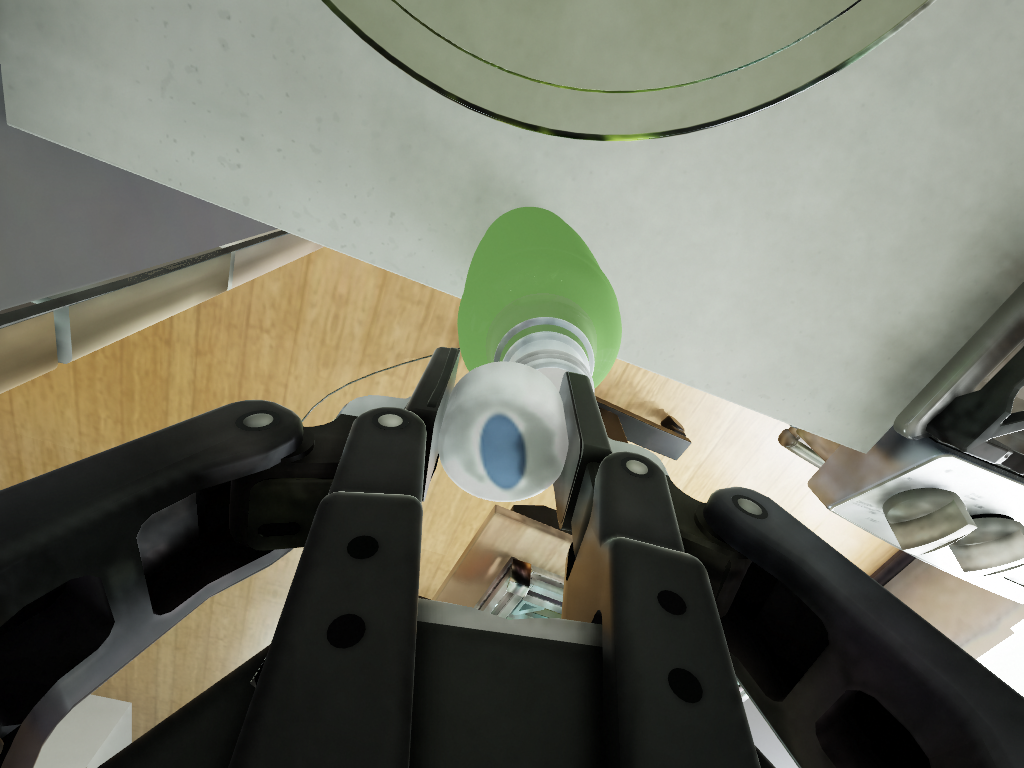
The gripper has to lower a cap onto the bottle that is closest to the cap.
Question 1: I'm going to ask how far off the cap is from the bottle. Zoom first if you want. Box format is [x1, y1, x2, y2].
[360, 270, 680, 590]
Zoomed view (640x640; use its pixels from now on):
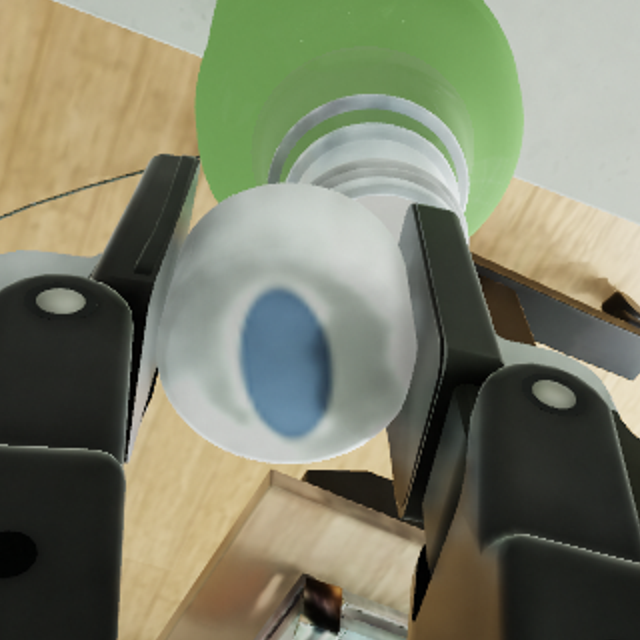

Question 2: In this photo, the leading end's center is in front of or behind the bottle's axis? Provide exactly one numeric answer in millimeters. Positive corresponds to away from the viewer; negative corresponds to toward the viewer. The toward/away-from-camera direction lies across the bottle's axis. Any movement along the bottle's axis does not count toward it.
-4.5

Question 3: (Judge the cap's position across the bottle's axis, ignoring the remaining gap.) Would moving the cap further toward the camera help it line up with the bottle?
No

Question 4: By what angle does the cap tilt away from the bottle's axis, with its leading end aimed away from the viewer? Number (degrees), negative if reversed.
1

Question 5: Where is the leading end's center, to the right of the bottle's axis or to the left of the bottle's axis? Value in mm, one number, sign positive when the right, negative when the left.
-12.0
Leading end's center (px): (290, 289)
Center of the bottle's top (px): (378, 265)
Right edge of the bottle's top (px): (469, 261)
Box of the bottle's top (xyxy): [288, 183, 468, 339]
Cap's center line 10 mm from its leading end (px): (288, 332)
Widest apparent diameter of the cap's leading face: 233 px
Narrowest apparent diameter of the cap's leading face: 201 px
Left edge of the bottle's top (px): (287, 269)
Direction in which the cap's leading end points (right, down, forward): [0.02, -0.44, 0.90]

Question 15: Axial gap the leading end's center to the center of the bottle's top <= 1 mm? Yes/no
No
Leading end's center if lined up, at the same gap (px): (384, 315)
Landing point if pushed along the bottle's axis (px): (292, 241)
